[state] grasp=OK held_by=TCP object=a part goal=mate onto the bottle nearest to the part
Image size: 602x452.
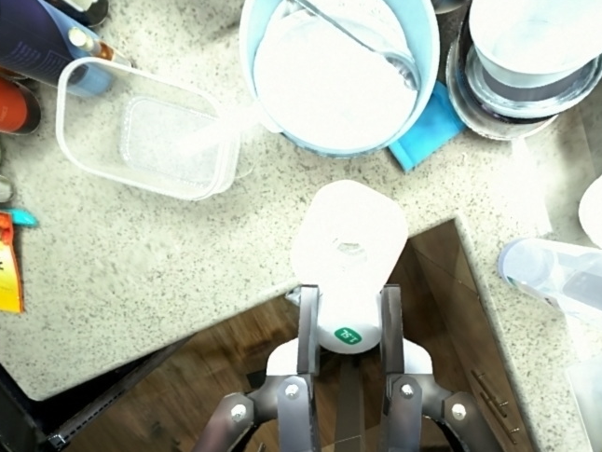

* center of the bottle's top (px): (349, 260)
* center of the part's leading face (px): (349, 299)
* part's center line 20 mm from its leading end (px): (348, 333)
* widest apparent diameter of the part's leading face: 64 px
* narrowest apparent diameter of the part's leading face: 43 px
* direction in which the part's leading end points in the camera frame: [-0.02, -0.66, 0.75]
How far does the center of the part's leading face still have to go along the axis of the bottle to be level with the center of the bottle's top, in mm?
Hard to tell from nearly end-on: about 16 to 33 mm. A side view would help.
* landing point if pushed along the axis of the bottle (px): (349, 286)
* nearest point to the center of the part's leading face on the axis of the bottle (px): (349, 269)
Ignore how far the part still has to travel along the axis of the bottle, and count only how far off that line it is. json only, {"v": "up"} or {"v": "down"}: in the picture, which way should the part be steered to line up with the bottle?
{"v": "up"}
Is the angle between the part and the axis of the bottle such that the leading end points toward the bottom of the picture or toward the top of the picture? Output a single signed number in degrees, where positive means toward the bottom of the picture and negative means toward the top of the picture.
-29
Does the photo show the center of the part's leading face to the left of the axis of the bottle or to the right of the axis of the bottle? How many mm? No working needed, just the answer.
left, 0.4 mm
